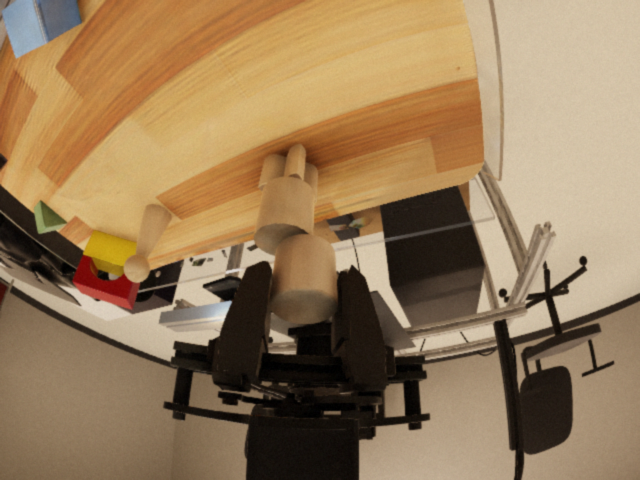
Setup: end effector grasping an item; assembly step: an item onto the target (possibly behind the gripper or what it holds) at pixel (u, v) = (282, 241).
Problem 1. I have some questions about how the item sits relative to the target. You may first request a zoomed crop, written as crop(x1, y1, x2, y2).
crop(220, 190, 420, 390)
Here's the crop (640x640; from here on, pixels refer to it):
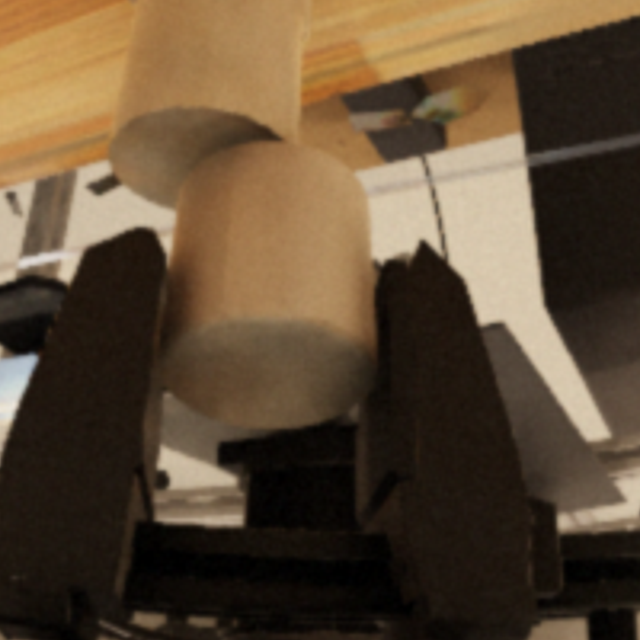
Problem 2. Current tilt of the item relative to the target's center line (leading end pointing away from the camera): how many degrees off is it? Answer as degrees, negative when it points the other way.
11
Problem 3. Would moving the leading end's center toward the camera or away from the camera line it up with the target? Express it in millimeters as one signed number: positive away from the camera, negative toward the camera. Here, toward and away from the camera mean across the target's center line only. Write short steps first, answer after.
Leading end at (273, 207), target at (201, 165)
Gap along the axis ≈ 3.6 mm
Pushed straight on, it lands at (274, 187)
Its miss has a component of 15.1 px away from the camera
Scale that way ≈ 3.69 px/mm
Offset = 15.1 / 3.69 = 4.1 mm
=> -4.1
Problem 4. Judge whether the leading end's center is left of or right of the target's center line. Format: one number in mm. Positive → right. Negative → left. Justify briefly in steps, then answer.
Leading end at (273, 207), target at (201, 165)
Gap along the axis ≈ 3.6 mm
Pushed straight on, it lands at (274, 187)
Its miss has a component of 74.9 px right
Scale that way ≈ 6.62 px/mm
Offset = 74.9 / 6.62 = 11.3 mm
=> 11.3
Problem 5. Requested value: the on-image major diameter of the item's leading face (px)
191 px
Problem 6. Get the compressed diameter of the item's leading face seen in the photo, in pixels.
130 px
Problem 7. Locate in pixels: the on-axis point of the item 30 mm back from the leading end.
(266, 375)
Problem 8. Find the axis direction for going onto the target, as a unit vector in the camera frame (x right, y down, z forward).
[0.02, -0.82, 0.58]
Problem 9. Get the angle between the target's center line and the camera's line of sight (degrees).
56 deg
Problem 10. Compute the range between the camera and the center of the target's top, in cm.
13.8 cm
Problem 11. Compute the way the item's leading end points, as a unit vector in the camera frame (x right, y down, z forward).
[0.00, -0.70, 0.72]
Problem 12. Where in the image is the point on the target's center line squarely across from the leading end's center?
(199, 186)
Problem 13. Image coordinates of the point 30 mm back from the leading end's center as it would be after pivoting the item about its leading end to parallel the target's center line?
(264, 394)
